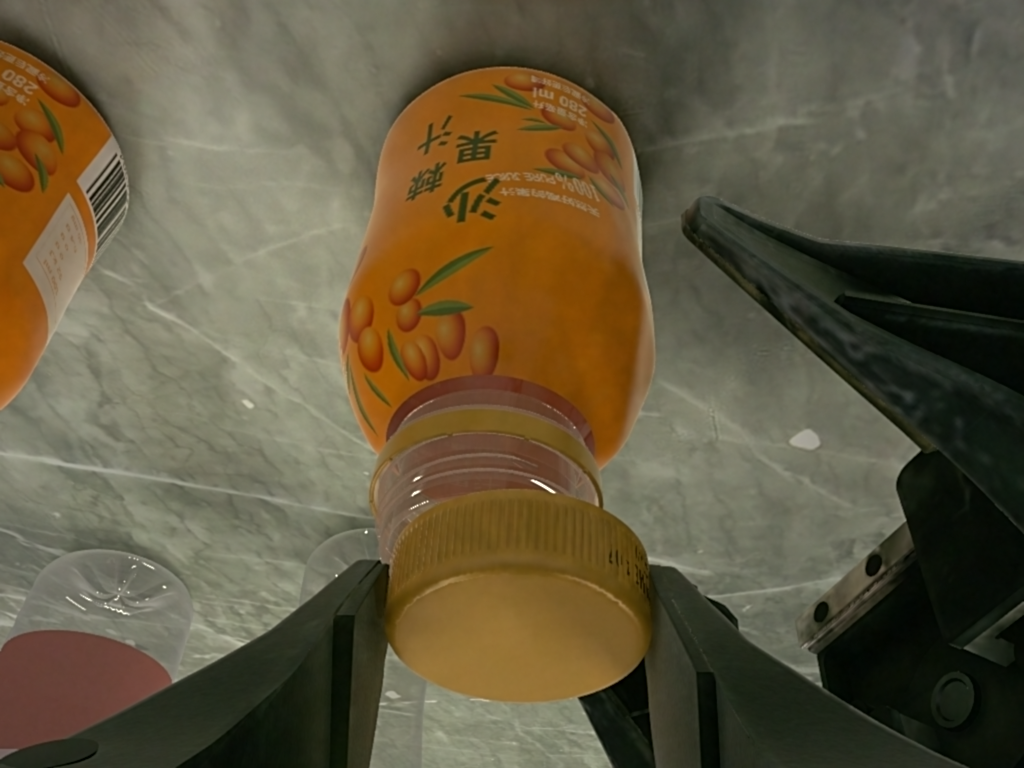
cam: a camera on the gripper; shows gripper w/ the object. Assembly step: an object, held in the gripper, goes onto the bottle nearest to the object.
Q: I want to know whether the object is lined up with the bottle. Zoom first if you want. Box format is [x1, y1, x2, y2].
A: [230, 268, 730, 768]
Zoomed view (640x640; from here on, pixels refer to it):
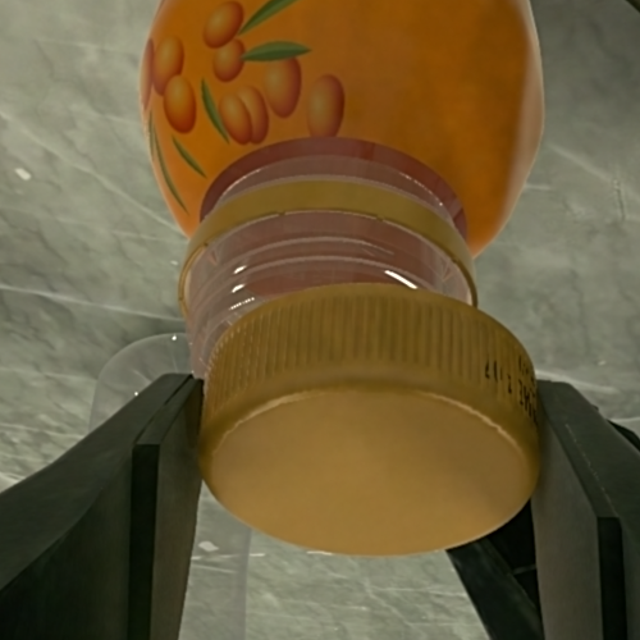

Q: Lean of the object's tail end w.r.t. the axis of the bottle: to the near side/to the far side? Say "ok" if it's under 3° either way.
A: ok

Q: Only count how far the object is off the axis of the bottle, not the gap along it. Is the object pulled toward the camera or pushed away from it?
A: pulled
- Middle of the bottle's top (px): [323, 371]
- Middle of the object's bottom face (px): [371, 386]
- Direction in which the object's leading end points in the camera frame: [0.04, -0.69, 0.72]
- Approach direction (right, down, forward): [0.04, -0.71, 0.71]
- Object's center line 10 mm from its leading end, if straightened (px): [368, 459]
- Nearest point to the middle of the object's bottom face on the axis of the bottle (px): [320, 402]
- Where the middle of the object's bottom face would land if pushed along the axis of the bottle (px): [372, 355]
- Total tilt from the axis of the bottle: 1.0°
